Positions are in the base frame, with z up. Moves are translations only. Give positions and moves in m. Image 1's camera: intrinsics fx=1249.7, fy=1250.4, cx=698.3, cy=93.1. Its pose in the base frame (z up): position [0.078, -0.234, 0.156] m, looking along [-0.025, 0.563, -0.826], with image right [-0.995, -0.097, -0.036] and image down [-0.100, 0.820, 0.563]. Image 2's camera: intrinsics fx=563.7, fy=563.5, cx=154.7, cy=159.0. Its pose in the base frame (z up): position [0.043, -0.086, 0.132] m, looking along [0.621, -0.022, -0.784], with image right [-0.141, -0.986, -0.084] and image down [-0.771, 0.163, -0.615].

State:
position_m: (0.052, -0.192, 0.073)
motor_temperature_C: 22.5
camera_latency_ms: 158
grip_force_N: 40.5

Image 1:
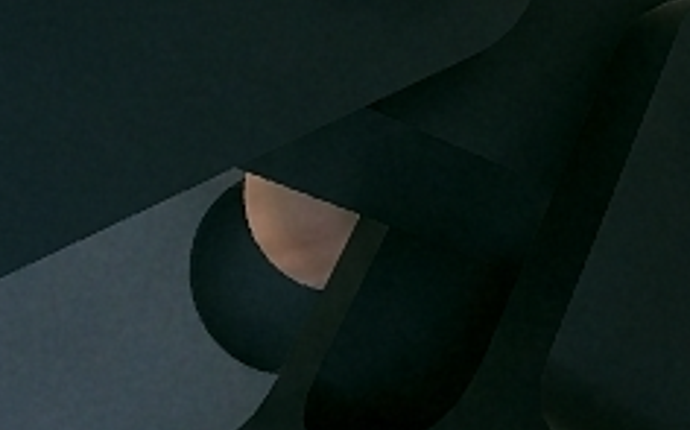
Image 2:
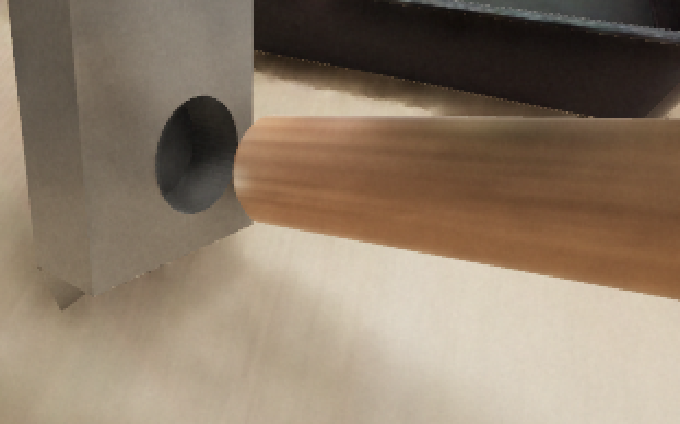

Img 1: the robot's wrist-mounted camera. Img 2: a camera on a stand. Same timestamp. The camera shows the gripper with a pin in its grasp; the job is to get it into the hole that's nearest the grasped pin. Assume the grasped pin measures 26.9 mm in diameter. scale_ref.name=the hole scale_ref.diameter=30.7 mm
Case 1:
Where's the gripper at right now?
(0.052, -0.192, 0.073)
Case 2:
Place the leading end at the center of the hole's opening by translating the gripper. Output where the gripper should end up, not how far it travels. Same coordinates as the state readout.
(0.059, -0.177, 0.073)
